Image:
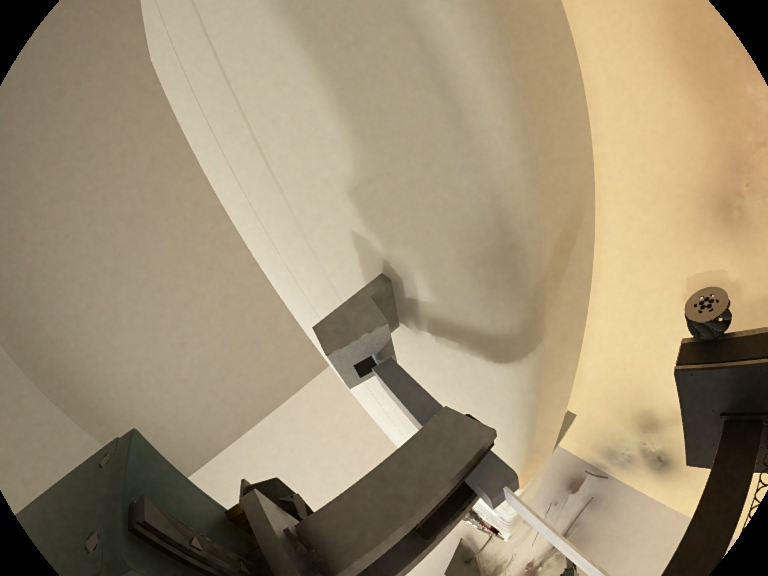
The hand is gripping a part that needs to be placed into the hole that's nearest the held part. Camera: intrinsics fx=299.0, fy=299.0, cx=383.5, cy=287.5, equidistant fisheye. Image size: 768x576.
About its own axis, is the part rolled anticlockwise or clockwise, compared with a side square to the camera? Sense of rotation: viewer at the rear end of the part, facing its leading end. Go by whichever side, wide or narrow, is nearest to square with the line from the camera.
Clockwise
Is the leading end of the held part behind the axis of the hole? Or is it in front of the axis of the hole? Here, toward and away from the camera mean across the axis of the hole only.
Behind
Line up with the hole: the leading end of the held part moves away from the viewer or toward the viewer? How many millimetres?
Toward, 5.1 mm
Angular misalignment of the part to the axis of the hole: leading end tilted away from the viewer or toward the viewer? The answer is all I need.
Away
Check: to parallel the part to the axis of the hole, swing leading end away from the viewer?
No
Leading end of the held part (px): (384, 370)
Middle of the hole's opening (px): (366, 366)
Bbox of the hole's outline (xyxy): [353, 354, 379, 378]
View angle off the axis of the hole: 64 deg
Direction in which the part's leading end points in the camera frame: [-0.41, -0.23, 0.88]
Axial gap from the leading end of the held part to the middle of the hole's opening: 5.3 mm
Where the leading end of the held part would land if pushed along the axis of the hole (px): (379, 363)
